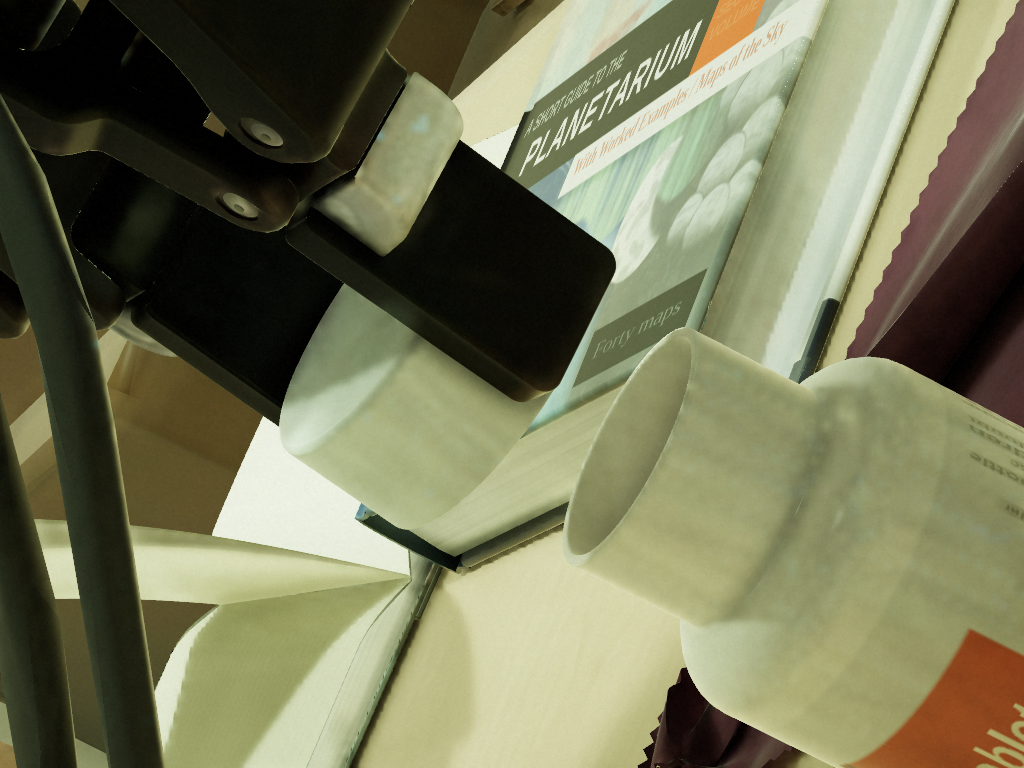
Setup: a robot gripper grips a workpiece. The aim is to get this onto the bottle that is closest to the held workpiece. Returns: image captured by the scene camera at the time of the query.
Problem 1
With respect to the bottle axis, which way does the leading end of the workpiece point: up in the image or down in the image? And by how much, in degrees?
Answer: Down, 7 deg
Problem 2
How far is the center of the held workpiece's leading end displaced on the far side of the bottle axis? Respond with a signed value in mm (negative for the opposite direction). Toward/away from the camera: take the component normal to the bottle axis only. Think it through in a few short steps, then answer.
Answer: Leading end at (495, 383), bottle at (627, 444)
Gap along the axis ≈ 18.7 mm
Pushed straight on, it lands at (621, 447)
Its miss has a component of 4.2 px away from the camera
Scale that way ≈ 2.06 px/mm
Offset = 4.2 / 2.06 = 2.0 mm
So: 2.0
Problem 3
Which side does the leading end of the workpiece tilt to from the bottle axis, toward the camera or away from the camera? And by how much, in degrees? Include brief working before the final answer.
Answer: If it were straight, the workpiece would be seen about 77° from end-on
It's seen about 73° from end-on
Its rear end leans 77 - 73 = 4° toward the camera, so its leading end points away from the camera
So: Away, 4 deg
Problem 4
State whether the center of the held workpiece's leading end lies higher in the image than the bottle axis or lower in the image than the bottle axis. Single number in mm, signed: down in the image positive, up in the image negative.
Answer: 0.7
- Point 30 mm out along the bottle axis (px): (423, 341)
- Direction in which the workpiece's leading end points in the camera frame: [0.78, 0.54, 0.30]
